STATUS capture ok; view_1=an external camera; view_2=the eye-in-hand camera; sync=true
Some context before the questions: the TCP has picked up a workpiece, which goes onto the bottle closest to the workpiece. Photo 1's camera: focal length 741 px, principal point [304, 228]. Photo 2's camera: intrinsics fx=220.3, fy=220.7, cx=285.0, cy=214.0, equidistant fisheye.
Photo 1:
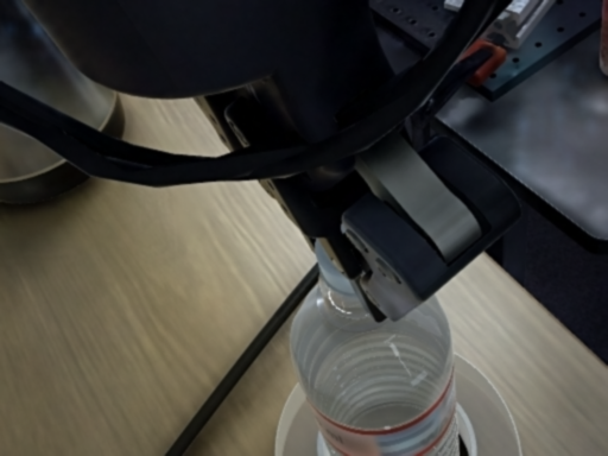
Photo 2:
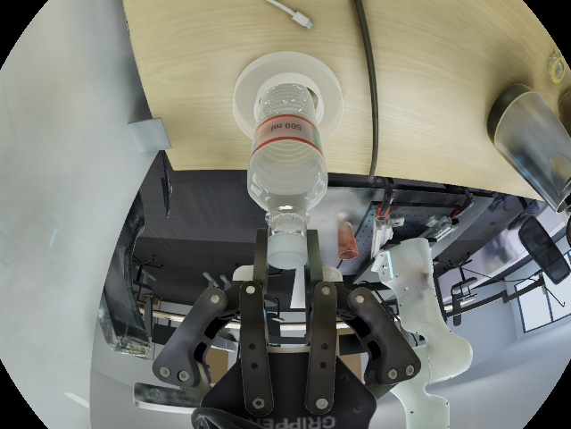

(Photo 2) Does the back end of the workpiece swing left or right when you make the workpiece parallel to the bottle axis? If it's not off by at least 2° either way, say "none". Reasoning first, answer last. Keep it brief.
Leading end at [287, 244]
10 mm back along its center line: [287, 257]
If it were straight, that would be at [287, 258]
The difference has a component of 0.0 px left
At about 1.59 px/mm, that's 0.0 / 1.59 = 0.0 mm
Its back end leans asin(0.0 / 10) = 0° that way
=> none

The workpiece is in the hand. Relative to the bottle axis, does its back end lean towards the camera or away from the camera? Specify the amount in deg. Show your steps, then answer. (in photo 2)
If it were straight, the workpiece would be seen about 63° from end-on
It's seen about 57° from end-on
Its back end leans 63 - 57 = 6° towards the camera, so its leading end points away from the camera
=> towards, 6°

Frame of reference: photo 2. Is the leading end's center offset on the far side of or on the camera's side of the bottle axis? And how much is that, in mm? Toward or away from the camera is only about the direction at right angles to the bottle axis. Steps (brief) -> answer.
Photo 2: leading end at [287, 244], bottle at [287, 233]
Photo 1: leading end at [361, 260], bottle at [355, 275]
Let g be the gap along the axis, d the offset away from photo 2's camera, and s the offset to the right in photo 2
s ≈ -0.3 mm
In photo 2 it looks 7.1 mm out along the axis: 0.87 g + 0.49 d = 7.1
In photo 1 it looks 3.2 mm across the axis (right is positive): 0.89 d - 0.46 s = 3.2
Solving: g = 6.2 mm, d = 3.4 mm
=> far side, 3.4 mm
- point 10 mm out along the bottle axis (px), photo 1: [351, 258]
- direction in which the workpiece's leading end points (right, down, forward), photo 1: [0.26, 0.54, 0.80]
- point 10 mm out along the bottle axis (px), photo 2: [287, 247]
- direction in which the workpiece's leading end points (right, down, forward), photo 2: [0.00, -0.76, 0.65]
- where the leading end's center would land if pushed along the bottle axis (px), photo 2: [287, 236]
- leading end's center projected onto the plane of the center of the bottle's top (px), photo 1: [363, 270]

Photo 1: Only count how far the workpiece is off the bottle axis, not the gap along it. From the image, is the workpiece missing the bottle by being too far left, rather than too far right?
No

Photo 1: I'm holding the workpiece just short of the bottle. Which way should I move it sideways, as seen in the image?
Left.

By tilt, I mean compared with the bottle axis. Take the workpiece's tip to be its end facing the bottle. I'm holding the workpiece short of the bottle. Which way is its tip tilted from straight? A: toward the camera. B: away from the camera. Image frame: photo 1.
B
